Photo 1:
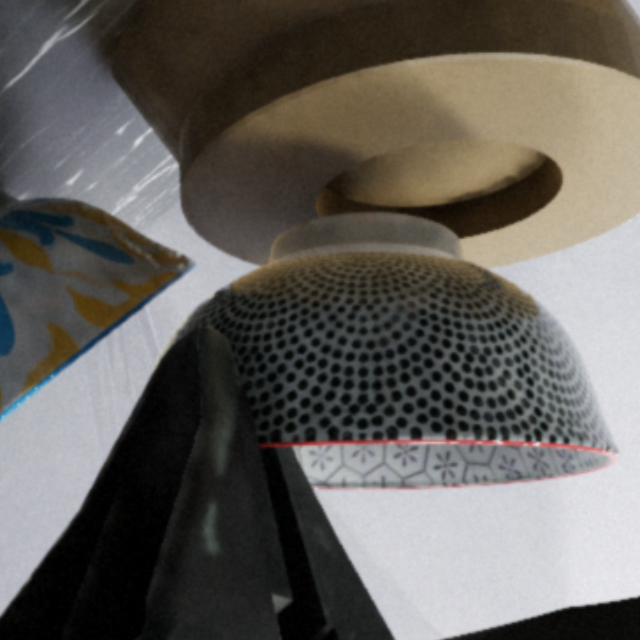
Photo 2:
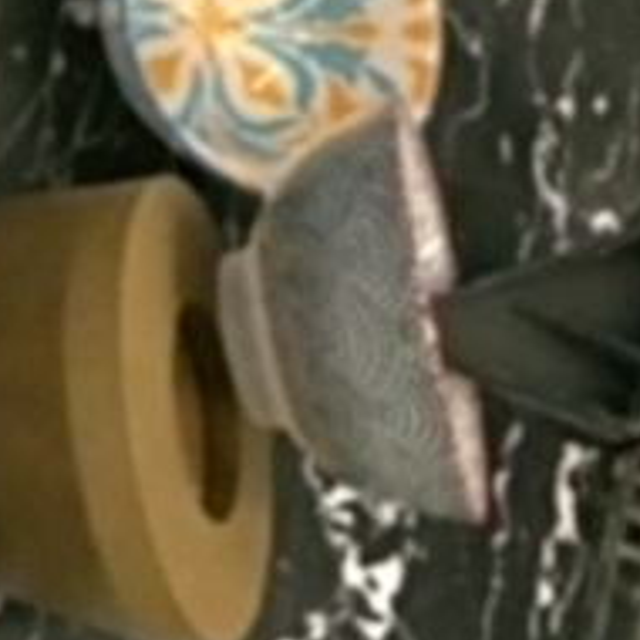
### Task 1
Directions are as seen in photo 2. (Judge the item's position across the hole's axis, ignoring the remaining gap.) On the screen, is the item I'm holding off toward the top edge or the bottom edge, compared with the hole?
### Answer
top

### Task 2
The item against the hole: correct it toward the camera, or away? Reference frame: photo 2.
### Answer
toward the camera

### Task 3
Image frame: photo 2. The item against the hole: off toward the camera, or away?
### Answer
away

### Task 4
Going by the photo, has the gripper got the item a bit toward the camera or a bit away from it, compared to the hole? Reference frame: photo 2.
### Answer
A bit away from the camera, 10 mm.

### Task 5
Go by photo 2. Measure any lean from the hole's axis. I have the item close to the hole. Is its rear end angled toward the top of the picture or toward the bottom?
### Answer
Top

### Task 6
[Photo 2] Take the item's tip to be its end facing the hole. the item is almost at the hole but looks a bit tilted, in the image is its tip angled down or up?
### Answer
its tip is angled down.

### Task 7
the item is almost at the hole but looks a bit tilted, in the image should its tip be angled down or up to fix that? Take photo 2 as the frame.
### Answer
its tip should be angled up.

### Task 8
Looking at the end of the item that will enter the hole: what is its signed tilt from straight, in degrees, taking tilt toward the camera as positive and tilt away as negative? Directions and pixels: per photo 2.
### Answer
3.0°

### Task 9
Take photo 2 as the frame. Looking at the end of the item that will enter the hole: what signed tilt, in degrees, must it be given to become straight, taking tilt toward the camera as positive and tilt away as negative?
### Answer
-3.0°

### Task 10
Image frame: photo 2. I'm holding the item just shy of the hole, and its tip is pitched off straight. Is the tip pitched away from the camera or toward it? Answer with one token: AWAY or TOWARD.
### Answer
TOWARD
